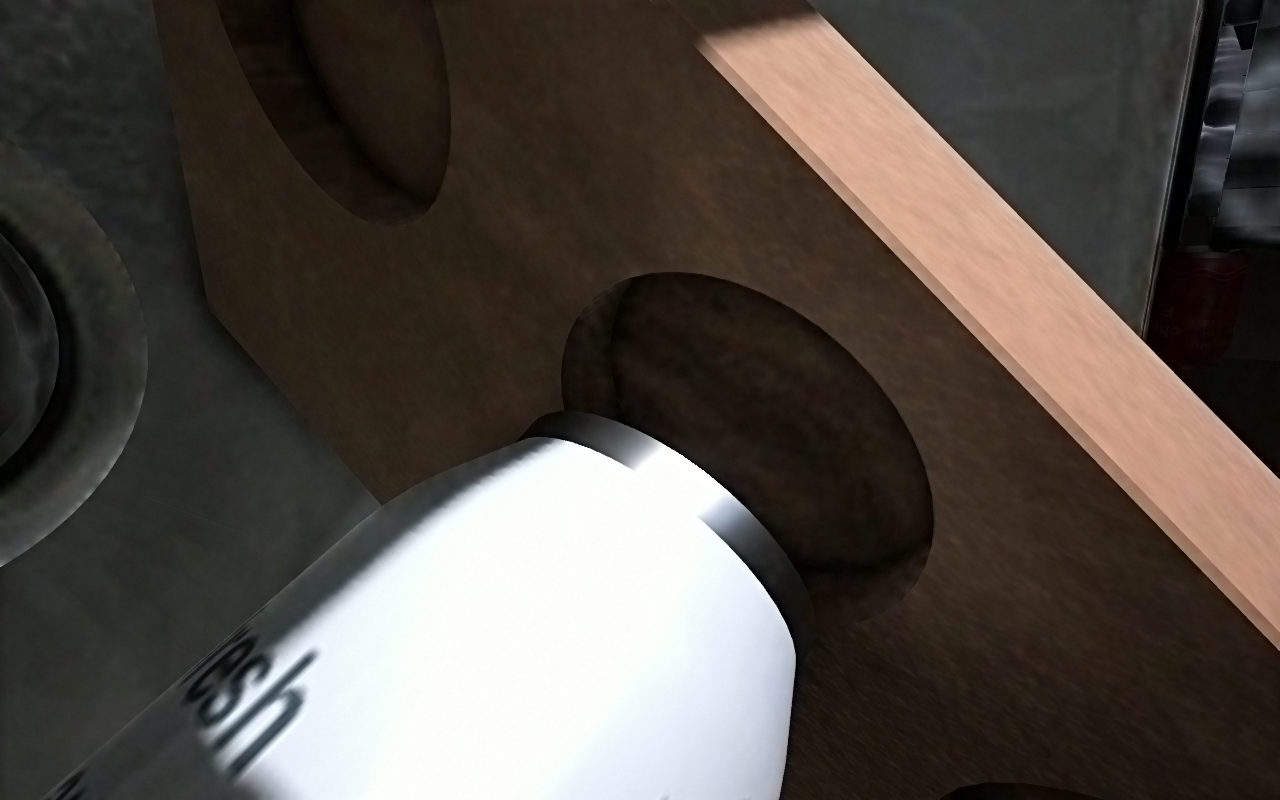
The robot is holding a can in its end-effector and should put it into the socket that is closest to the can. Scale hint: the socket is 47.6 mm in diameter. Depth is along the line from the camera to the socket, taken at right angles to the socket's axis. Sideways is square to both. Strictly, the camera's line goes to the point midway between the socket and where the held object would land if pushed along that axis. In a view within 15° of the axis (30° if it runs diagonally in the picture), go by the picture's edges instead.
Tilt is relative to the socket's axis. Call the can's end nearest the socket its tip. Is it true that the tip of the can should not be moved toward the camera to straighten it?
Yes
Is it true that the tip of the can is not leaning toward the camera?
No
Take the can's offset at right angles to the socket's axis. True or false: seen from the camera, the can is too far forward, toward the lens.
False
